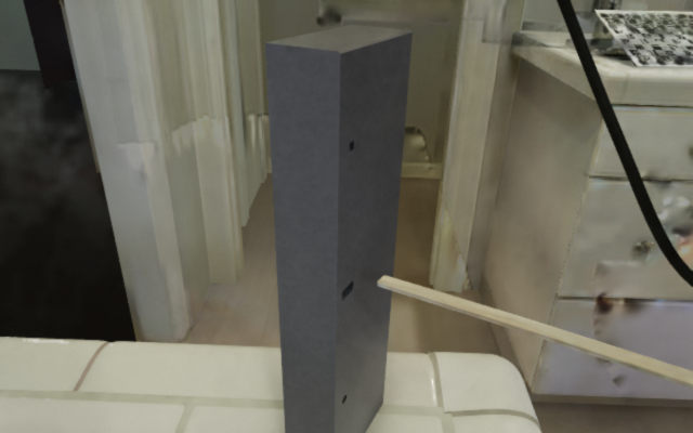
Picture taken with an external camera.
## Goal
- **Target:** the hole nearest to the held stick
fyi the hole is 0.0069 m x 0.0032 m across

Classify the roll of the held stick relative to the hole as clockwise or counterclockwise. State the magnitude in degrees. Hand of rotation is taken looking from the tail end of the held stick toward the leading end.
clockwise, 7°
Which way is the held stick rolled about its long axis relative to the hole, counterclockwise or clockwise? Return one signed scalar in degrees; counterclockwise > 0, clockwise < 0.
-7
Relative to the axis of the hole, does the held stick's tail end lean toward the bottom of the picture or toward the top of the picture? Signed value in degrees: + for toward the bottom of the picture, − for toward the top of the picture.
1
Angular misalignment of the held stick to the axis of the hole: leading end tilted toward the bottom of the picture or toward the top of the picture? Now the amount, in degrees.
up, 1°
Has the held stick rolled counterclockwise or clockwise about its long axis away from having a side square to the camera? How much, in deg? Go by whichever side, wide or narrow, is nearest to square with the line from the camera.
counterclockwise, 31°
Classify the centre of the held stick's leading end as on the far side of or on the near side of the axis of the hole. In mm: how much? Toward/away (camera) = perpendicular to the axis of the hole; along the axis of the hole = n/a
near side, 7.1 mm
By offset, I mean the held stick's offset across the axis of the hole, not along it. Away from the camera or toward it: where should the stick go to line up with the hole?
Away from it
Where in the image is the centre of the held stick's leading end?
[380, 280]
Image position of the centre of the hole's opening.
[347, 290]
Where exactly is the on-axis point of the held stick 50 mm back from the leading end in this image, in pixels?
[579, 347]
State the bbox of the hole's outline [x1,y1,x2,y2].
[341, 280, 353, 301]
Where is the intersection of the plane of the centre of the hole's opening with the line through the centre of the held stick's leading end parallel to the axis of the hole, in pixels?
[344, 268]
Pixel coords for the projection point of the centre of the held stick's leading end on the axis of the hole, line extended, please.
[381, 302]
